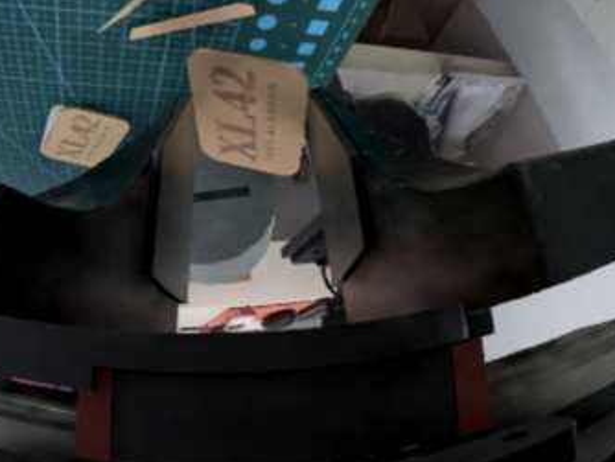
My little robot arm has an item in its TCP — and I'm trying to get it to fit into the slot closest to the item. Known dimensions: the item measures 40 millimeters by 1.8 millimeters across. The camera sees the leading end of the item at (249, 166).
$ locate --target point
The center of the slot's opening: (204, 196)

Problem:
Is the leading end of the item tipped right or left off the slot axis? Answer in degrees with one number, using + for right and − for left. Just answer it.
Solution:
0
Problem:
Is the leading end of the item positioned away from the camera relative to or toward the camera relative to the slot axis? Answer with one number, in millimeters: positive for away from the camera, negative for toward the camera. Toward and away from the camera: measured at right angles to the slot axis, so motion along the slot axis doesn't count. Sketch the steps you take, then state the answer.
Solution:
Leading end at (249, 166), slot at (204, 196)
Gap along the axis ≈ 34.8 mm
Pushed straight in, it lands at (249, 199)
Its miss has a component of 7.9 px toward the camera
Scale that way ≈ 1.91 px/mm
Offset = 7.9 / 1.91 = 4.1 mm
Answer: -4.1
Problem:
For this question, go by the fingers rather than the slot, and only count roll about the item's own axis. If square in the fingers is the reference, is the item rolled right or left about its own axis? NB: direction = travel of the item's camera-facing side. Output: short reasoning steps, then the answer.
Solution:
Across its leading end, its midline runs from (210, 156) to (290, 175)
Square in the fingers, that would run from (207, 168) to (291, 163)
So it's rolled about 19° left
Answer: Left
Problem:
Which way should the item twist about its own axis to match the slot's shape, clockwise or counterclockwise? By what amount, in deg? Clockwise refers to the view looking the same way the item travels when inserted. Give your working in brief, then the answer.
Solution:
Across its leading end, its midline runs from (210, 156) to (290, 175)
Matched to the slot, that would run from (207, 171) to (290, 160)
So it's rolled about 25° clockwise
Answer: 25° counterclockwise
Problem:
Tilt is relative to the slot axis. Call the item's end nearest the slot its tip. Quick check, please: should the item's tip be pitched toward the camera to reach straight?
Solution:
No
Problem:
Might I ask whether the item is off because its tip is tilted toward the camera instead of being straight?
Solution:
Yes
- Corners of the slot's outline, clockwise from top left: (159, 196), (249, 186), (250, 195), (159, 205)
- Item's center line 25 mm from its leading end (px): (248, 127)
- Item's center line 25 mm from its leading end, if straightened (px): (249, 134)
